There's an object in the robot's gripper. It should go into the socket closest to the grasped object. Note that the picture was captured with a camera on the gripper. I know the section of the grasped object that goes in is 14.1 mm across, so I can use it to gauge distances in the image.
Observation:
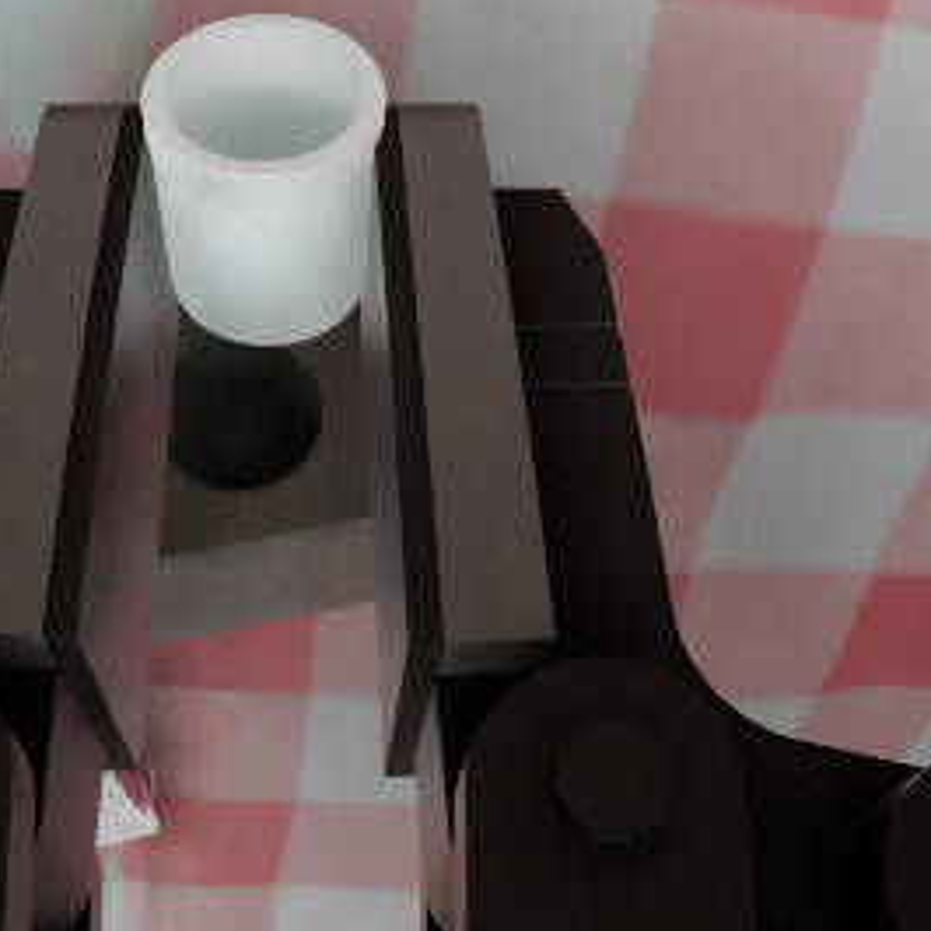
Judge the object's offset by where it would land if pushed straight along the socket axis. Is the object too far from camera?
No
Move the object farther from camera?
Yes
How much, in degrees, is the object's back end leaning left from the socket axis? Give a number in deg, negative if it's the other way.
-1
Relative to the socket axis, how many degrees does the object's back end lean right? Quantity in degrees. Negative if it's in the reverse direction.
1
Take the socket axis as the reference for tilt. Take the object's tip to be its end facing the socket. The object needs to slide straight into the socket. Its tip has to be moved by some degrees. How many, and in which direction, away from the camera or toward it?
7 degrees, away from the camera.
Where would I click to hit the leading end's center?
(269, 272)
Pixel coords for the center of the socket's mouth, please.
(238, 411)
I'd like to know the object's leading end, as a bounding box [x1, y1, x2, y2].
[171, 199, 368, 353]
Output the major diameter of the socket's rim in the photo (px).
170 px
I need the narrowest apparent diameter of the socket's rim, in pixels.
153 px
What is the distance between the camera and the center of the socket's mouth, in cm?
11.1 cm
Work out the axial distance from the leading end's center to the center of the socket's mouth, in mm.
27.3 mm
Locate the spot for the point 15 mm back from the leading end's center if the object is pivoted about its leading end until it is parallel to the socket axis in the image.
(261, 141)
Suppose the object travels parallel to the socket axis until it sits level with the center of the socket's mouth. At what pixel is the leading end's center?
(280, 430)
